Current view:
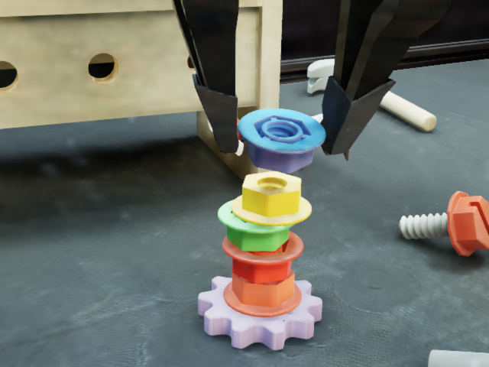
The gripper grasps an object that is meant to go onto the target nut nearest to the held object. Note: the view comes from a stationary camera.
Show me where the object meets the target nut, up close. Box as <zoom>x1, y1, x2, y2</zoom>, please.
<zoom>180, 110, 330, 260</zoom>
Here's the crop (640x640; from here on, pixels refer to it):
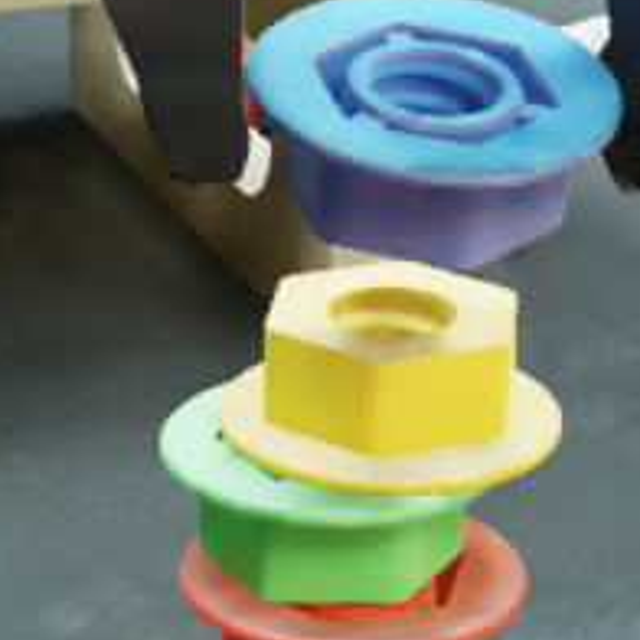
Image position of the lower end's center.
(420, 195)
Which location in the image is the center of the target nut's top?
(392, 308)
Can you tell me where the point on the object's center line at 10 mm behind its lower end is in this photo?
(432, 102)
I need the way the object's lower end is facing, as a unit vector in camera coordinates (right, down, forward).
[-0.09, 0.84, 0.54]
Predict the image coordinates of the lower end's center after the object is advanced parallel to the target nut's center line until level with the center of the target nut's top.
(414, 345)
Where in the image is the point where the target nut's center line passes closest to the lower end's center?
(397, 162)
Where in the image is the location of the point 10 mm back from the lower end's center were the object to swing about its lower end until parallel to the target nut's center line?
(423, 94)
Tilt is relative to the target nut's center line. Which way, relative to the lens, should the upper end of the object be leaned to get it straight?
Away from the lens
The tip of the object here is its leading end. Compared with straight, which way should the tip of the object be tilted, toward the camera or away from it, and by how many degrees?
Toward the camera, 10°
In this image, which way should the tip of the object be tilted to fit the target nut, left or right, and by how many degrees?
Right, 5 degrees
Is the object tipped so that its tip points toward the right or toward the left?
Its tip points toward the left.
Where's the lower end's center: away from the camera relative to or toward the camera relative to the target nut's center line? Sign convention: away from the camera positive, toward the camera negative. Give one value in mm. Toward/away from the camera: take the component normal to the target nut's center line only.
-9.4
